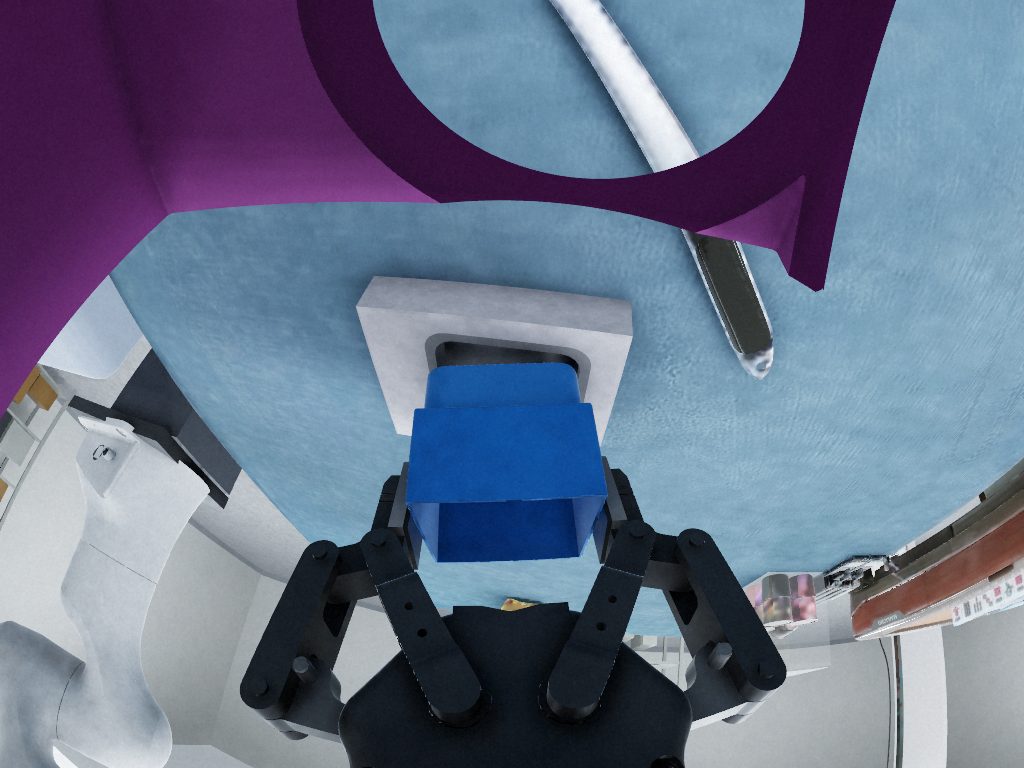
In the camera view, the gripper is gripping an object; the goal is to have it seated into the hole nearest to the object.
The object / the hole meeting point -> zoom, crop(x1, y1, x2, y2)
crop(370, 310, 670, 610)
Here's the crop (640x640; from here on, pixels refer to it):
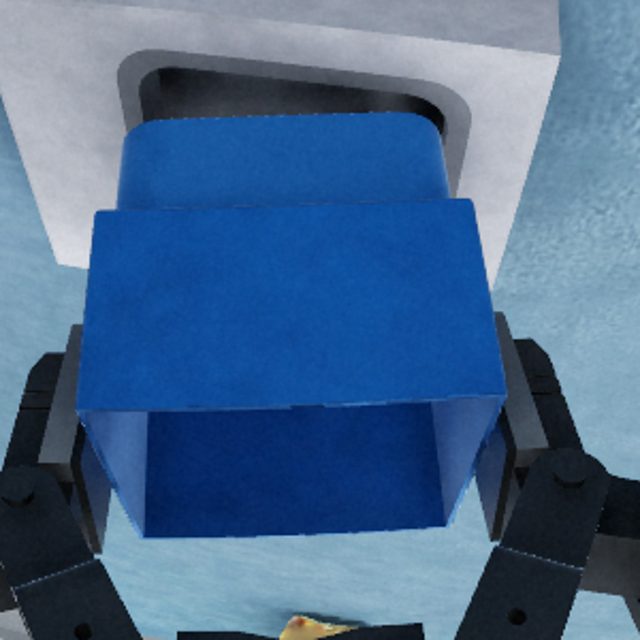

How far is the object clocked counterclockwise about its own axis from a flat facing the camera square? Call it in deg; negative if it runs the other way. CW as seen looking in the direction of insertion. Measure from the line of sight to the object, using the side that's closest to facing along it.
-0.4

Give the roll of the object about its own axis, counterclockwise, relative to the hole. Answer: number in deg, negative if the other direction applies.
0.4

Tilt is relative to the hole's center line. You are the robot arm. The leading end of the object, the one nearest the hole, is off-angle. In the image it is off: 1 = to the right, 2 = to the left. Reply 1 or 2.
2

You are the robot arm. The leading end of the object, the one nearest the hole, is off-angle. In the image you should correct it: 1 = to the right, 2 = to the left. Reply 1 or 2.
1

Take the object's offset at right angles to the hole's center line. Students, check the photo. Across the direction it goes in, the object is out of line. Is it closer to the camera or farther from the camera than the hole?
Closer

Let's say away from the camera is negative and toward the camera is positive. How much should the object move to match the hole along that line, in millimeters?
-2.8 mm

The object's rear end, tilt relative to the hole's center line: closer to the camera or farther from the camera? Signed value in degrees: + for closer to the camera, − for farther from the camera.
1.9

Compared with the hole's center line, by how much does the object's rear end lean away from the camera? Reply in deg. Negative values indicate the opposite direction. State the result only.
-1.9
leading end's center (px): x=282, y=213
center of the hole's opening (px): x=290, y=181
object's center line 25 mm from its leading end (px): x=287, y=320
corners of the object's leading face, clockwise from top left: x=115, y=119, x=444, y=108, x=414, y=286, x=155, y=295
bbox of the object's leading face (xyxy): [115, 108, 444, 295]
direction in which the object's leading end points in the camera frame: [-0.04, -0.76, 0.64]
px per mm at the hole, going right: 4.8
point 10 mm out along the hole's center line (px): x=282, y=219
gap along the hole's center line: 10.5 mm
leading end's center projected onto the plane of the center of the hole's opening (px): x=291, y=173
